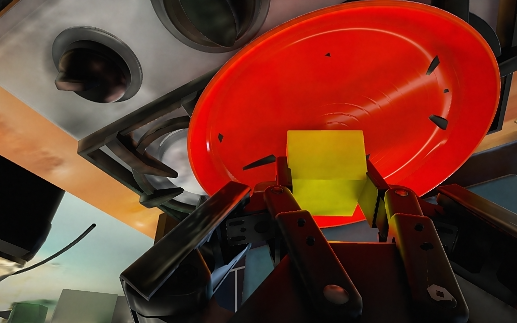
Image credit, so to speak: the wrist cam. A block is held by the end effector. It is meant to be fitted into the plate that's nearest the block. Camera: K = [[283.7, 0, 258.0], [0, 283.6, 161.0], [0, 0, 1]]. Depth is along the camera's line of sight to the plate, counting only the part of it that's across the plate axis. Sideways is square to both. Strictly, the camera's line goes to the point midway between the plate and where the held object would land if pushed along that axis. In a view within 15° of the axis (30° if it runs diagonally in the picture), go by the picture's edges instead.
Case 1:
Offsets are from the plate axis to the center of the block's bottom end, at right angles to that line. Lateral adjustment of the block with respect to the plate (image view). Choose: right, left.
Right

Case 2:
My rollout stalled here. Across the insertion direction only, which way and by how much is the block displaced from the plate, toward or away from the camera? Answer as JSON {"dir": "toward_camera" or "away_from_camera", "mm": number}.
{"dir": "toward_camera", "mm": 14}

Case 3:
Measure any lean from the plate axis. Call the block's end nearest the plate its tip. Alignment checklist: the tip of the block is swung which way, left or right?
right

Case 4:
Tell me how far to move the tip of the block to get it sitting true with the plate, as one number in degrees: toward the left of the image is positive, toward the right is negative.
6°
